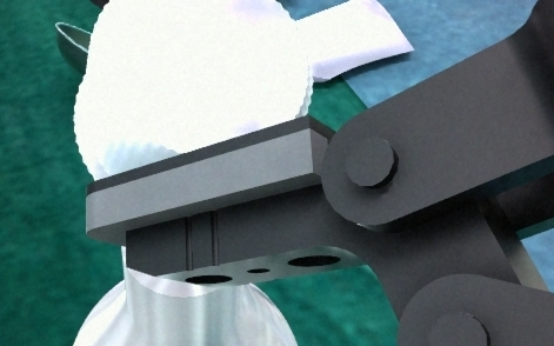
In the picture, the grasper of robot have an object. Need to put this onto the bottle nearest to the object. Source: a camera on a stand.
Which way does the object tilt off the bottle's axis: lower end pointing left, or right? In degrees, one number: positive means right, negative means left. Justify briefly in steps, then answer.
Lower end at [180, 124]
20 mm back along its center line: [204, 66]
If it were straight, that would be at [176, 22]
The difference has a component of 25.4 px right
At about 7.1 px/mm, that's 25.4 / 7.1 = 3.6 mm
Its tail end leans asin(3.6 / 20) = 10° that way, so its lower end points left
Final answer: -10
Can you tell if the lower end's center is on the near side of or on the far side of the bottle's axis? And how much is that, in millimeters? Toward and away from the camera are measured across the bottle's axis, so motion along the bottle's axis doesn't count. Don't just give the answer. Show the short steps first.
Lower end at [180, 124], bottle at [183, 244]
Gap along the axis ≈ 36.8 mm
Pushed straight on, it lands at [184, 254]
Its miss has a component of 10.3 px to the near side
Scale that way ≈ 3.89 px/mm
Offset = 10.3 / 3.89 = 2.6 mm
Final answer: Near side, 2.6 mm
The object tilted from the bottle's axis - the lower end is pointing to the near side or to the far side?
Far side
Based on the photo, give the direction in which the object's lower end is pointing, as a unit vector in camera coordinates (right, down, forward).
[-0.21, 0.26, 0.94]
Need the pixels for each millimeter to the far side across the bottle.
3.8
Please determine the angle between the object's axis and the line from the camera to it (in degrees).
26 degrees
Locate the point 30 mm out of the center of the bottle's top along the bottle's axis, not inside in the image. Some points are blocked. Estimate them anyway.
[180, 142]
